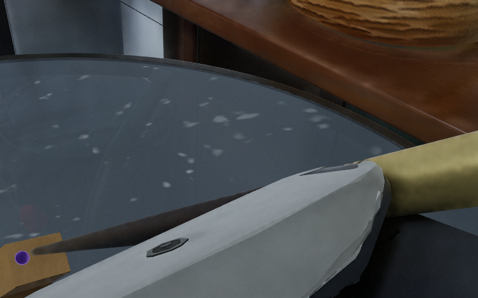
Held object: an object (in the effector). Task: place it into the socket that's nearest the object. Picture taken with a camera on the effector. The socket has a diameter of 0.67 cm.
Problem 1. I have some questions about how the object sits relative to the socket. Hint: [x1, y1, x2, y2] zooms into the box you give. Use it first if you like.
[0, 198, 100, 298]
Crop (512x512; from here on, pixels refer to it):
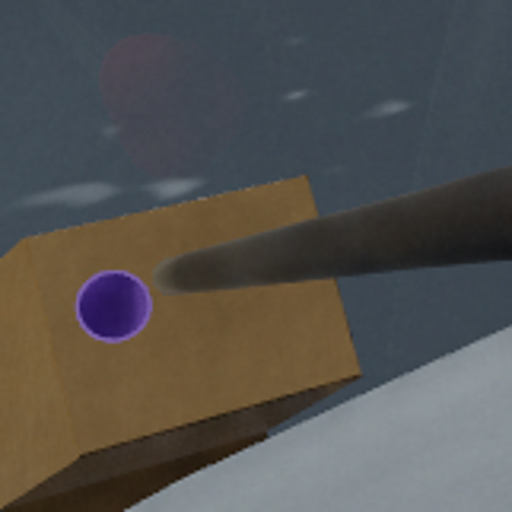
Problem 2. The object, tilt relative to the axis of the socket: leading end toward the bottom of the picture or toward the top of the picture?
up
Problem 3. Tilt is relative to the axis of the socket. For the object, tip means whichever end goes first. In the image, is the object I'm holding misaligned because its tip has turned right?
Yes
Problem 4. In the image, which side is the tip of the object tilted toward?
Right
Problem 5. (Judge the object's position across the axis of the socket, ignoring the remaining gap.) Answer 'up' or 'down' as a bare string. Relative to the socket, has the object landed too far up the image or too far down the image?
down
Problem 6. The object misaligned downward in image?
Yes
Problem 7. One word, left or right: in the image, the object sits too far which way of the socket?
left
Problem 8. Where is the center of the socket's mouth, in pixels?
(113, 305)
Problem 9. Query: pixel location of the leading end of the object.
(169, 276)
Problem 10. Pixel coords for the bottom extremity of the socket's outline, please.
(106, 337)
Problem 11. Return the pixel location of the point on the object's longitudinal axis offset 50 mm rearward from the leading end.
(324, 247)
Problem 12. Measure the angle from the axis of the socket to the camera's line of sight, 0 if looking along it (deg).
21°
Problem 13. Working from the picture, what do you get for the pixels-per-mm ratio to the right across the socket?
10.0
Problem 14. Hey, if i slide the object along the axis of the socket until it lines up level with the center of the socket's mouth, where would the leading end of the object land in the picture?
(89, 336)
